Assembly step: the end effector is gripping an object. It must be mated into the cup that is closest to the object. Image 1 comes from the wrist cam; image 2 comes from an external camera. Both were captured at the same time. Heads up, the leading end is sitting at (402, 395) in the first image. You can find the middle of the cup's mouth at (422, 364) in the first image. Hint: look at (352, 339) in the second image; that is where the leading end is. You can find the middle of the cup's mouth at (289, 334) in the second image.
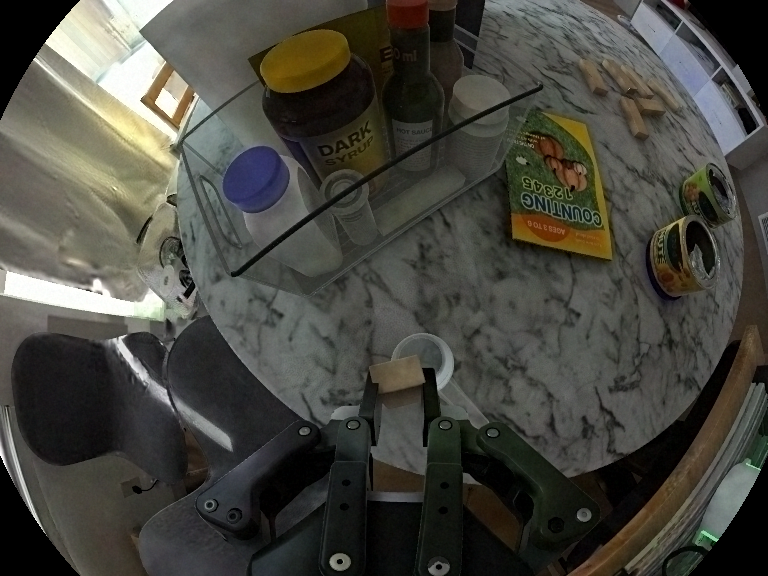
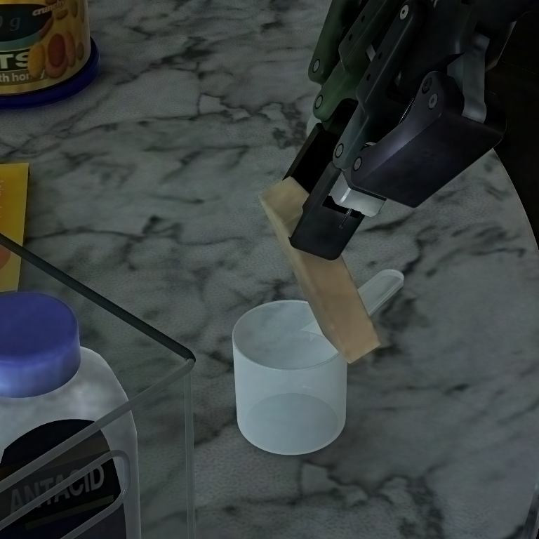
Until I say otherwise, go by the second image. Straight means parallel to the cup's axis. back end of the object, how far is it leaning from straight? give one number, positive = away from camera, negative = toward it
-4.1°
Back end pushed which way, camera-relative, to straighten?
Away from the camera.
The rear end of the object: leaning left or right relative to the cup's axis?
Left
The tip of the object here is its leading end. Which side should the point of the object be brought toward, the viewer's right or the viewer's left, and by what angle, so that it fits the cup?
The viewer's left, 19.1°
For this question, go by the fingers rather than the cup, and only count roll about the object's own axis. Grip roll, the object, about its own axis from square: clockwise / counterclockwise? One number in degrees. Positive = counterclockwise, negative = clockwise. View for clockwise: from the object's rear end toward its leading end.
14.4
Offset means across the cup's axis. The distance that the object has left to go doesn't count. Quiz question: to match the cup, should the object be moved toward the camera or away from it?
Away from it
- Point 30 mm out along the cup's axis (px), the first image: (424, 369)
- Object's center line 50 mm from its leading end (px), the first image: (399, 384)
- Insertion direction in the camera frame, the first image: [0.10, 0.16, 0.98]
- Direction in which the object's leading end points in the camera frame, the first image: [0.09, 0.48, 0.87]
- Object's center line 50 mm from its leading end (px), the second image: (310, 248)
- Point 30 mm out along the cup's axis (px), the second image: (288, 274)
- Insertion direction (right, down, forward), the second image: [0.02, 0.81, 0.59]
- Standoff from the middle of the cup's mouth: 5 mm
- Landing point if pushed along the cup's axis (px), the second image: (352, 349)
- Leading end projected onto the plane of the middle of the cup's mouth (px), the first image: (402, 394)
